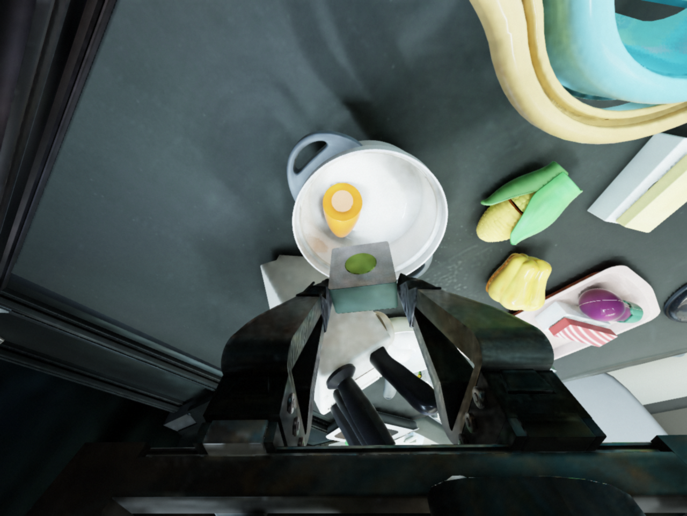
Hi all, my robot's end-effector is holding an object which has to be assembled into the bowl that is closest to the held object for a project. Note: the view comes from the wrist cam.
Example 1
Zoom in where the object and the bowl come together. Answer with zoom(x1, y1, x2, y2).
zoom(200, 50, 530, 380)
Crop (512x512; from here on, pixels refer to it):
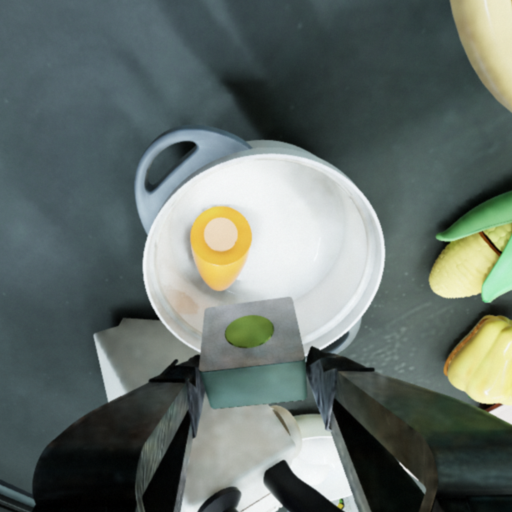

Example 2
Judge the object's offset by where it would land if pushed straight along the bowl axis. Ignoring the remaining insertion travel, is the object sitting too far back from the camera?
Yes.

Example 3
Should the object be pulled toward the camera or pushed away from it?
pulled

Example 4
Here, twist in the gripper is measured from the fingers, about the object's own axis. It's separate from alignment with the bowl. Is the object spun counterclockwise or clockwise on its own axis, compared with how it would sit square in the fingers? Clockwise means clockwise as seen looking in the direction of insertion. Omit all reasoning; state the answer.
counterclockwise
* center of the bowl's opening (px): (262, 280)
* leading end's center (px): (250, 321)
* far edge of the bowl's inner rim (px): (269, 362)
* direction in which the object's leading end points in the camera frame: [0.02, -0.63, 0.78]
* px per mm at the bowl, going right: 2.1
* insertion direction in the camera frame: [0.01, -0.62, 0.79]
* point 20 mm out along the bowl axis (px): (265, 303)

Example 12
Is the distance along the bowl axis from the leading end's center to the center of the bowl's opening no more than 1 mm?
no
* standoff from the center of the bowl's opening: 30 mm
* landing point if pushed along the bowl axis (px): (248, 284)
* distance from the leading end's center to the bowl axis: 7 mm
